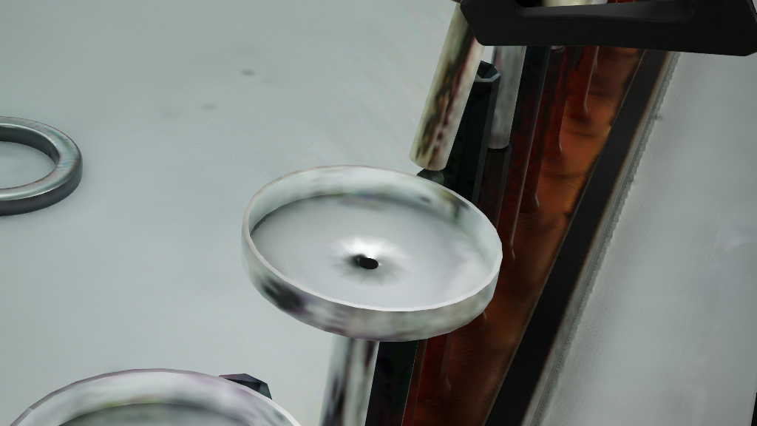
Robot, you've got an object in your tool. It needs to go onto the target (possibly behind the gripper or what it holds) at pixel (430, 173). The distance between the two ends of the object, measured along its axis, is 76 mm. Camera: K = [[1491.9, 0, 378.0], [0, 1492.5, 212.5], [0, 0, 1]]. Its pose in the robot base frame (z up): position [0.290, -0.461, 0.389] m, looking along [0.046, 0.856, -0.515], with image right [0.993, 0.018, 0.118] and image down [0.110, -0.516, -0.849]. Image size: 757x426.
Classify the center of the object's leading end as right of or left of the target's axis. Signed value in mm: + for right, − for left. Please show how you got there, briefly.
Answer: Bottom at (427,160), target at (430,173)
Gap along the axis ≈ 3.4 mm
Pushed straight on, it lands at (426,169)
Its miss has a component of 5.3 px left
Scale that way ≈ 3.1 px/mm
Offset = 5.3 / 3.1 = 1.7 mm
Final answer: -1.7
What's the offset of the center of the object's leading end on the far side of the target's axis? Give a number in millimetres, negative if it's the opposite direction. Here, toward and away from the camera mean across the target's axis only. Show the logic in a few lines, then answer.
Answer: Bottom at (427,160), target at (430,173)
Gap along the axis ≈ 3.4 mm
Pushed straight on, it lands at (426,169)
Its miss has a component of 3.8 px away from the camera
Scale that way ≈ 1.51 px/mm
Offset = 3.8 / 1.51 = 2.5 mm
Final answer: 2.5
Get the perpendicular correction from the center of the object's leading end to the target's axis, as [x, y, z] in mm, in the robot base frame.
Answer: [1.5, -2.6, 0.0]
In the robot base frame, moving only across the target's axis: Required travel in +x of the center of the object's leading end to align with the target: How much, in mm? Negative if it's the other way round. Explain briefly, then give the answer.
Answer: Move right ≈ 1.7 mm, along [1.00, -0.09, 0.00]
Move away from the camera ≈ -2.5 mm, along [0.09, 1.00, 0.00]
x: 1.7 × 1.0 + -2.5 × 0.09 = 1.5 mm
Final answer: 1.5
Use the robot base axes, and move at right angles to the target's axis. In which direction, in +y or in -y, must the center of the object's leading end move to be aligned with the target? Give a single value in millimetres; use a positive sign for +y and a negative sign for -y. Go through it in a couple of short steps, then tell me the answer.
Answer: Move right ≈ 1.7 mm, along [1.00, -0.09, 0.00]
Move away from the camera ≈ -2.5 mm, along [0.09, 1.00, 0.00]
y: 1.7 × -0.09 + -2.5 × 1.0 = -2.7 mm
Final answer: -2.7
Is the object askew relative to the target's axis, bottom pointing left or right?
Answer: Left
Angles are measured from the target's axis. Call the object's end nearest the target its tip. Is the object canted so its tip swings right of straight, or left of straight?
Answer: Left
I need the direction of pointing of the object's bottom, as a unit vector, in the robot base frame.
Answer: [-0.14, 0.00, -0.99]
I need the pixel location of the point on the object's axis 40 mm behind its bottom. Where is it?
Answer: (462,50)
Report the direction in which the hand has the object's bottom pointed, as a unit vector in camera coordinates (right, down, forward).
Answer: [-0.25, 0.83, 0.50]
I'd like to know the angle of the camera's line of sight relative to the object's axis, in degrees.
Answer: 62°
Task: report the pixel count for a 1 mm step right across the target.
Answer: 3.1
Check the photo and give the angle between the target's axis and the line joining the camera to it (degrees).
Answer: 61°
